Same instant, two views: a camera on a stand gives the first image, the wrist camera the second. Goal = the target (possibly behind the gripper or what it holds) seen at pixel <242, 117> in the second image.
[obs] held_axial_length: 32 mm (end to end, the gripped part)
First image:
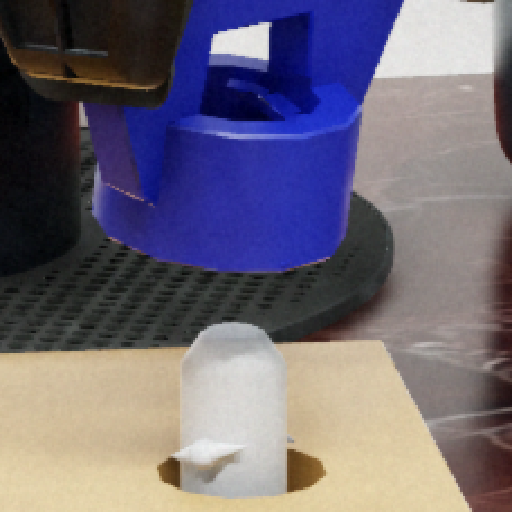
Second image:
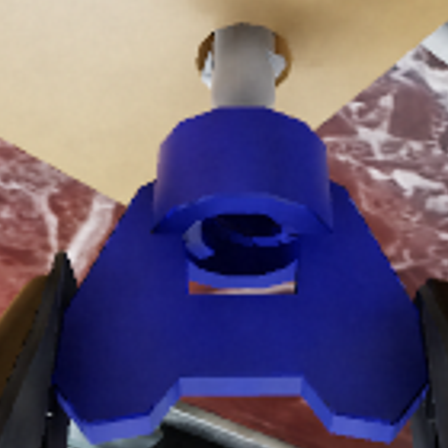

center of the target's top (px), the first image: (232, 330)
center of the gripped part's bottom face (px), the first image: (218, 229)
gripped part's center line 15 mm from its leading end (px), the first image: (237, 62)
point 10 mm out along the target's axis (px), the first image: (232, 217)
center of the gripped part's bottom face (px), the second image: (242, 155)
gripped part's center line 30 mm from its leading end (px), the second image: (241, 413)
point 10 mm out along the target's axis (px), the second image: (241, 173)
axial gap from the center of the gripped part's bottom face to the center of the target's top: 8.6 mm
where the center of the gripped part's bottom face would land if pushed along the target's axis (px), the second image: (243, 107)
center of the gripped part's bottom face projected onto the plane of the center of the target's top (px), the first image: (218, 325)
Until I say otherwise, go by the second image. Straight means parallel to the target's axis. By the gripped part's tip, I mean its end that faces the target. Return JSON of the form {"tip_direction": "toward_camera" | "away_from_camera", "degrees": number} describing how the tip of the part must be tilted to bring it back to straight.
{"tip_direction": "away_from_camera", "degrees": 8.6}
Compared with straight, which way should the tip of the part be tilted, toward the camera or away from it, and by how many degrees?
Away from the camera, 8.6°
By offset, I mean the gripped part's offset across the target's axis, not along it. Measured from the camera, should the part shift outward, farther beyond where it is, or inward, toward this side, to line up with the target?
Outward
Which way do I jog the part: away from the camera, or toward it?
away
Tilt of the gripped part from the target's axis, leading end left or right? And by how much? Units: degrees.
left, 0.4 degrees
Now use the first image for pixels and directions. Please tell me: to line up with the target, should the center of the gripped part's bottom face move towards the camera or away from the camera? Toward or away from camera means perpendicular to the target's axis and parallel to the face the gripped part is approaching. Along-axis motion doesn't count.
towards
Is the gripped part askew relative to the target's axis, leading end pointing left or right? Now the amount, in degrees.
left, 6.4 degrees
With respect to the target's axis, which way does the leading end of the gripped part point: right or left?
left
